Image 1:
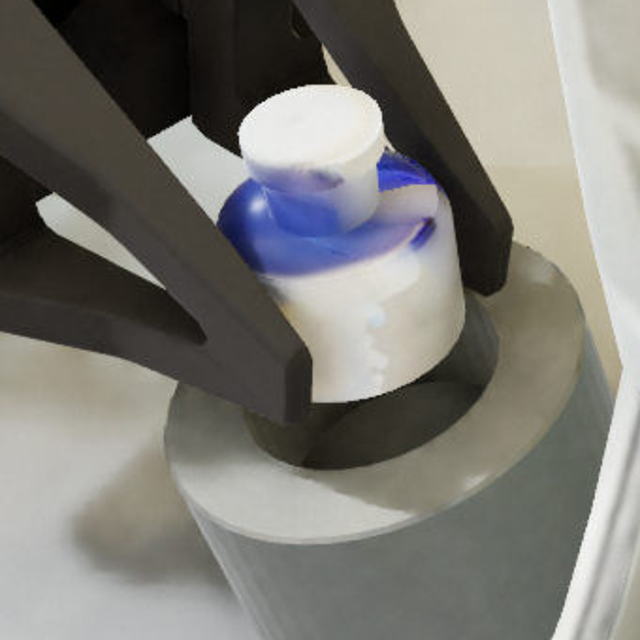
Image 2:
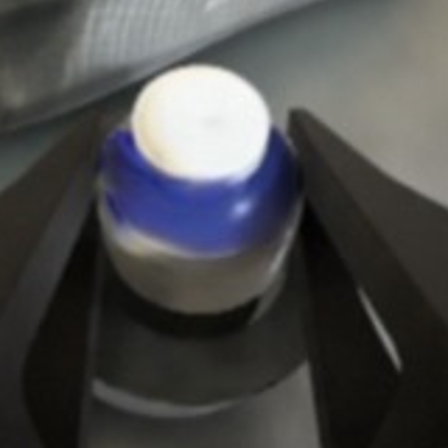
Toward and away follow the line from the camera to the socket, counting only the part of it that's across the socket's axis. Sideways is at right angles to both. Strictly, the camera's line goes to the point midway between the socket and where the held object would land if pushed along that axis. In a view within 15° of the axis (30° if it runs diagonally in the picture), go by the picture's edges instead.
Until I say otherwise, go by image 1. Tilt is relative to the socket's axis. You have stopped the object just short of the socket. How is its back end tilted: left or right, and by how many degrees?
Right, 9°
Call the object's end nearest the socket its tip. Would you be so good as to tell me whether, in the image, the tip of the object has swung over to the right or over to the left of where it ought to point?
It has swung 9° over to the left.
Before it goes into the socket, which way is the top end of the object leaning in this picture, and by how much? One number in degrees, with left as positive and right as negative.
-9°
